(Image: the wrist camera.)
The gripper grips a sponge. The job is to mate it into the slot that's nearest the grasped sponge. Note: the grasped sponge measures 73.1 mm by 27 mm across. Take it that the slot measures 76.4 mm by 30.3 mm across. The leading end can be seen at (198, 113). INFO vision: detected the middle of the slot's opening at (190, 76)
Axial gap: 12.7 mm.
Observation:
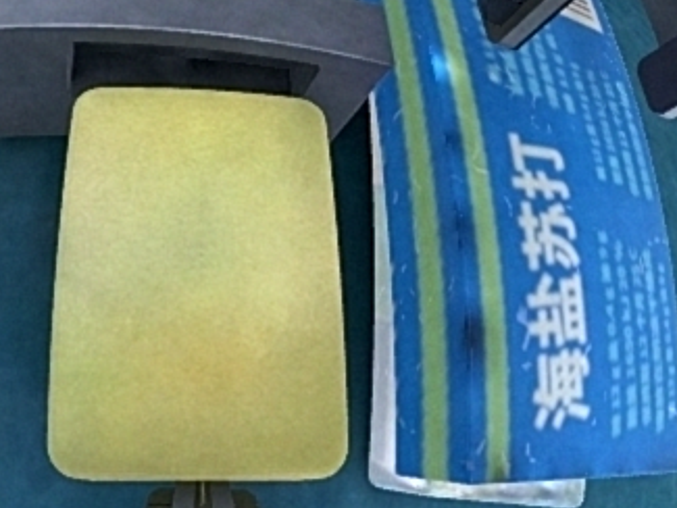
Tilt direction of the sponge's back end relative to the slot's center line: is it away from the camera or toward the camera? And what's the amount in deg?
5.0 degrees toward

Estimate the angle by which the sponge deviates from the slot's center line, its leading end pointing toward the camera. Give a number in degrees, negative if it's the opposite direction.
-5.0

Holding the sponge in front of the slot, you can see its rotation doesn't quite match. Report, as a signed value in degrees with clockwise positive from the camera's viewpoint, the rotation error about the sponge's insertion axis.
-4.8 degrees

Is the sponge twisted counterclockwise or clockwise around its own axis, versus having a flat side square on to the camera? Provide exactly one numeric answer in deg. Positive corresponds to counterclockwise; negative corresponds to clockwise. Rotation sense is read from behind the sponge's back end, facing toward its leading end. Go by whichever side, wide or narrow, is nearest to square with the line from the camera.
-4.7
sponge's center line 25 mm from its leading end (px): (197, 180)
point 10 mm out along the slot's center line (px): (189, 101)
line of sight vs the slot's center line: 53.7 degrees
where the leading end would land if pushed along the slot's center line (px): (198, 81)
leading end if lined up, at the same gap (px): (189, 108)
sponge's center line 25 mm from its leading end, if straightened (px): (198, 183)
